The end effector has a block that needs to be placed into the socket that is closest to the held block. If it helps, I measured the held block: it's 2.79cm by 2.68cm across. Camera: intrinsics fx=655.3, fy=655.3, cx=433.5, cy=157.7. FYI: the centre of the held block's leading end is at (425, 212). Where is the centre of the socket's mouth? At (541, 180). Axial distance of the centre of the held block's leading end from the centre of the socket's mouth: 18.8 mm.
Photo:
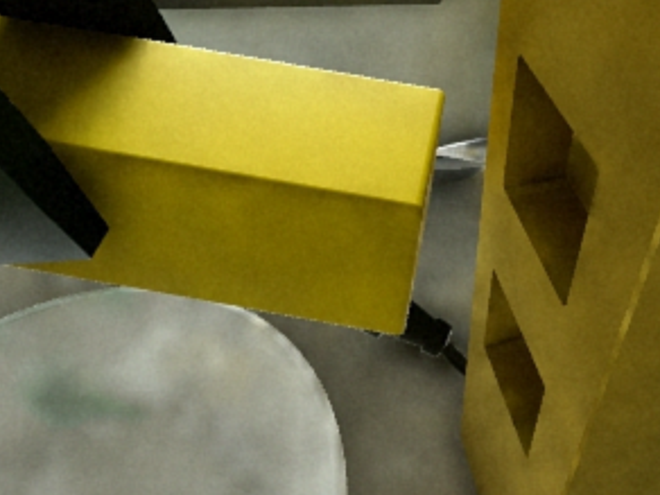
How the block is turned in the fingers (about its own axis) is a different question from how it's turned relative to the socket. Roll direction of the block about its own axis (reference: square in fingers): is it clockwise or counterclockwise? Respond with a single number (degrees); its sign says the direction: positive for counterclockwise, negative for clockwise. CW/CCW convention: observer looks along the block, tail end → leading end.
5
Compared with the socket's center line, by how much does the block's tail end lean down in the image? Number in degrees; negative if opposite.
-20
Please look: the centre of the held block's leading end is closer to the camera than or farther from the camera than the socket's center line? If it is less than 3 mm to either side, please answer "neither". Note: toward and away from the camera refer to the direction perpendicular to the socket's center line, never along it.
neither
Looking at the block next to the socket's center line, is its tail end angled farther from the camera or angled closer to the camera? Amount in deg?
12° farther
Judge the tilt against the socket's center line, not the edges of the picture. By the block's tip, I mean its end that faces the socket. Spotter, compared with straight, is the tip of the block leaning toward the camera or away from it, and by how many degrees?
Toward the camera, 12°
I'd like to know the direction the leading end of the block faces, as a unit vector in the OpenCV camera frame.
[0.99, 0.17, -0.02]
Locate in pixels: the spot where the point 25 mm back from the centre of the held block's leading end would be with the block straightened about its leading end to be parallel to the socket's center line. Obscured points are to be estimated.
(257, 244)
